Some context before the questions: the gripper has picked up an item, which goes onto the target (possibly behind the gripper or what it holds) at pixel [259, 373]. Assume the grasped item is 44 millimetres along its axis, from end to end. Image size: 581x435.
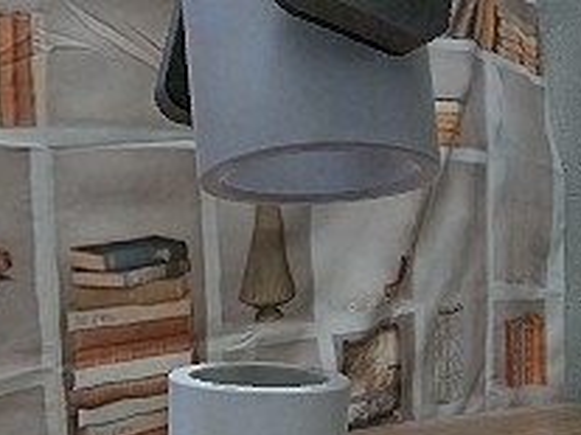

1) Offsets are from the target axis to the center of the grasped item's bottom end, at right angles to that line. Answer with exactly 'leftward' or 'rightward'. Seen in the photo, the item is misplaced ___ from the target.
rightward

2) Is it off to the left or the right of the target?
right

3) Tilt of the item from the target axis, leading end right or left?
Right

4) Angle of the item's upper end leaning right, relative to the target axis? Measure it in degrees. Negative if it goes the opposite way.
-6

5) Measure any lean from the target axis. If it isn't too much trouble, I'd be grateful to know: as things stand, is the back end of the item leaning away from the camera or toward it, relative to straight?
Away

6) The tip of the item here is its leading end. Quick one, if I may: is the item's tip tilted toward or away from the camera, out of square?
Toward

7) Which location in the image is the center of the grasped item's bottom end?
(320, 179)

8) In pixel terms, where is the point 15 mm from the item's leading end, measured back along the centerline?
(311, 86)

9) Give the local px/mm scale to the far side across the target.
1.1

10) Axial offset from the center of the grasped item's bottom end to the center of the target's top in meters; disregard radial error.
0.0293 m

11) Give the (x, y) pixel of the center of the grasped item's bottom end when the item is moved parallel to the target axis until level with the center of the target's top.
(313, 375)

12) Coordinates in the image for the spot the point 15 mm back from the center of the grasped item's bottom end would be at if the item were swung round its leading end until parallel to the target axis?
(323, 81)
